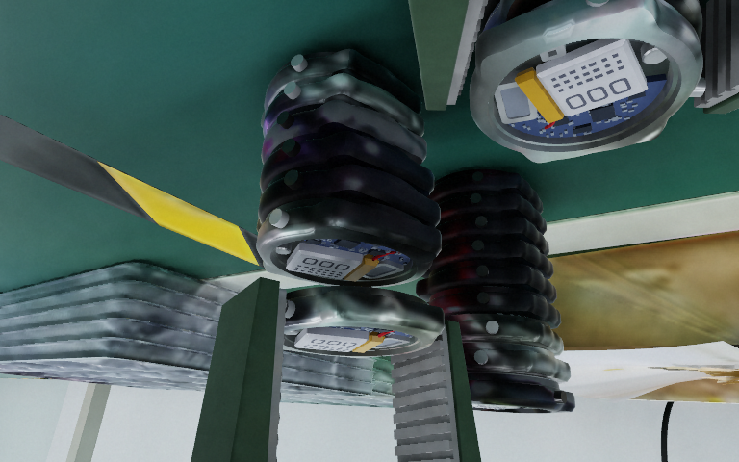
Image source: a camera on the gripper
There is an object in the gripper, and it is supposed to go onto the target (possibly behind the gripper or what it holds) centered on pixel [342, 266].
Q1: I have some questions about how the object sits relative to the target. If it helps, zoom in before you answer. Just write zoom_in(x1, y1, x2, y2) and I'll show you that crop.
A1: zoom_in(140, 90, 510, 460)
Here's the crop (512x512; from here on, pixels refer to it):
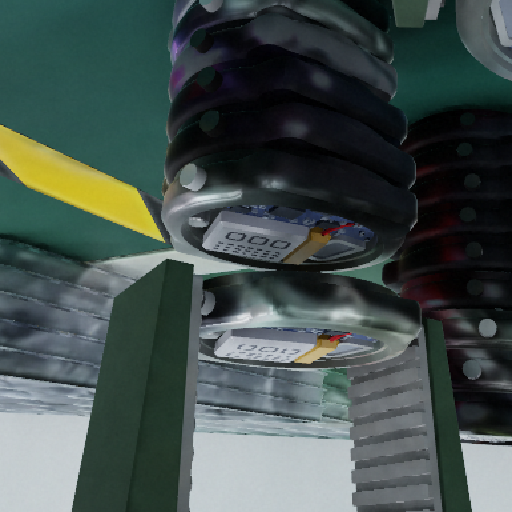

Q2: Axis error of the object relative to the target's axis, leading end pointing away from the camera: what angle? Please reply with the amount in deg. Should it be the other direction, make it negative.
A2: +2

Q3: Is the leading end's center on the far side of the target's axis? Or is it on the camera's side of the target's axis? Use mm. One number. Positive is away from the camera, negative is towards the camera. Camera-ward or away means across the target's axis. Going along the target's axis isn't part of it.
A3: +10.9

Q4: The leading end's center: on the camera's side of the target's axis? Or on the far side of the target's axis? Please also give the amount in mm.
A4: 10.9 mm to the far side

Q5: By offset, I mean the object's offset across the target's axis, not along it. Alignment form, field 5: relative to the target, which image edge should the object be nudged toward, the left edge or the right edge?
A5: Left edge

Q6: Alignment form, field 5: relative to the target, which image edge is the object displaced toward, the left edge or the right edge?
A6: Right edge
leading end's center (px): (294, 301)
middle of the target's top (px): (281, 243)
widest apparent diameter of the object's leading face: 219 px
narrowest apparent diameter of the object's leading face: 60 px
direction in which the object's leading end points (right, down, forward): [0.02, -0.91, 0.42]
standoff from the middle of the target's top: 8.2 mm
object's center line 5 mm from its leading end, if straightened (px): (292, 327)
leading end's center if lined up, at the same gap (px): (276, 286)
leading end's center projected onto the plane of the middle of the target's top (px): (297, 261)
